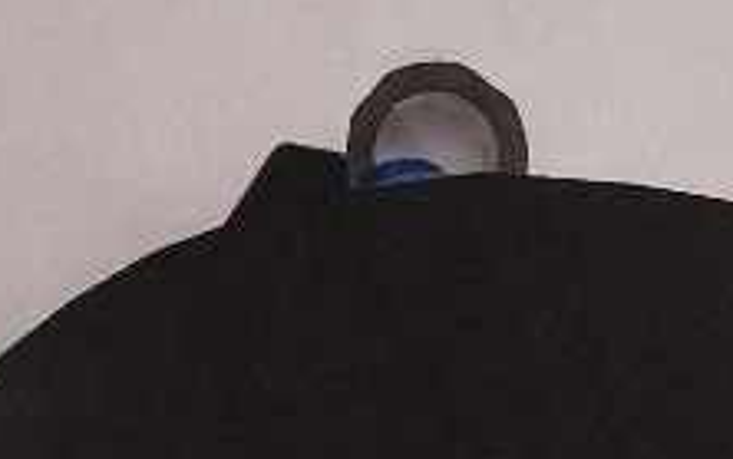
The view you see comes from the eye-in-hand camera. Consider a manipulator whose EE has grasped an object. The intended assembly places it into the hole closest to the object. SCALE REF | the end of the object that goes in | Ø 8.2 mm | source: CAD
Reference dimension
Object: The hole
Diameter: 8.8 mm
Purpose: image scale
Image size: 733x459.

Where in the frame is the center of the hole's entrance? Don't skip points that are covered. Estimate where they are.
(437, 154)

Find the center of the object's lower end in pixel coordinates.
(404, 222)

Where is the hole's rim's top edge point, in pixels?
(437, 90)

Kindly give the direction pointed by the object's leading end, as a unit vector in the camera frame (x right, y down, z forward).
[-0.07, -0.06, 1.00]

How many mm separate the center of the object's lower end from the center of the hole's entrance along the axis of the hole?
Hard to tell from nearly end-on: about 13 to 33 mm. A look from the side would help.

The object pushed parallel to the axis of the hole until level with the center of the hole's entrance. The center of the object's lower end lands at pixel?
(381, 232)

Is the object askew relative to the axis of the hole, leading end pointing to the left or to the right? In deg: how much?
Can't tell exactly from this view: probably between 19° left and 32° right. A closer look or another angle would help.

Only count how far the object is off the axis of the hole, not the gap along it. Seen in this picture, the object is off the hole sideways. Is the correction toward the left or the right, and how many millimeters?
Toward the right, 3.9 mm

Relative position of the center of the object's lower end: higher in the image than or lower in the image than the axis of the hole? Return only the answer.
Lower

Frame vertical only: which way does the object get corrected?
Toward the top

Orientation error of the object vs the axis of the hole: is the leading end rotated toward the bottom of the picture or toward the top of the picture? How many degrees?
Can't tell exactly from this view: somewhere between 32° up and 20° down. A closer look or another angle would help.
